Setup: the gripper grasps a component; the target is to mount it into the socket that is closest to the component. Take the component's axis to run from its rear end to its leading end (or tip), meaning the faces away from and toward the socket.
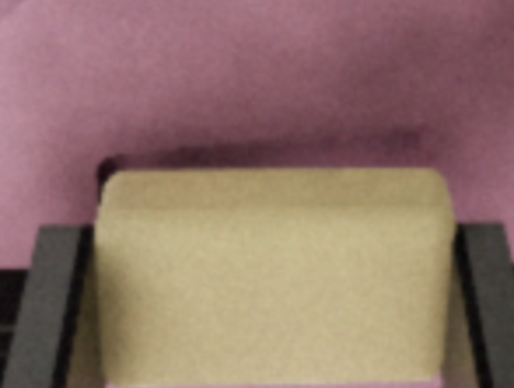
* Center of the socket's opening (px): x=269, y=221
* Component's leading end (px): x=274, y=247
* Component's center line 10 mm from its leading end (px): x=274, y=286
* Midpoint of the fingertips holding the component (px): x=274, y=305
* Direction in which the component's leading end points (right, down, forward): [-0.05, -0.48, 0.88]
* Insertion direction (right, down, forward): [-0.18, -0.62, 0.76]
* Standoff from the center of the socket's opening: 9.0 mm
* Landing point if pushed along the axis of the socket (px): x=264, y=205
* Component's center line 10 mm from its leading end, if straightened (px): x=285, y=297
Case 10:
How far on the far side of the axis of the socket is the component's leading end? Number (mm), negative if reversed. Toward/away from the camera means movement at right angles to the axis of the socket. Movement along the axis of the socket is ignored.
-3.0
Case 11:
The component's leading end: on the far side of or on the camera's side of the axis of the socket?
Camera's side
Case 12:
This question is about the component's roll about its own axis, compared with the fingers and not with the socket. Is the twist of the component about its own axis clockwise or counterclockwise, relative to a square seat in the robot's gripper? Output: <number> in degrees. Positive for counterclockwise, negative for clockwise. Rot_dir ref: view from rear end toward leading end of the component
+0.2
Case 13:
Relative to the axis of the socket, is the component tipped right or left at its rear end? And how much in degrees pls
6.1° left
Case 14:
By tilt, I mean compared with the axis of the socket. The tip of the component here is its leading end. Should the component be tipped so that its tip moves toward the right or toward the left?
Its tip should move toward the left.
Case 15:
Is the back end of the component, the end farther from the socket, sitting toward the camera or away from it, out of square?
Toward the camera
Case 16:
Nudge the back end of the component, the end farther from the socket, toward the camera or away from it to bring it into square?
Away from it
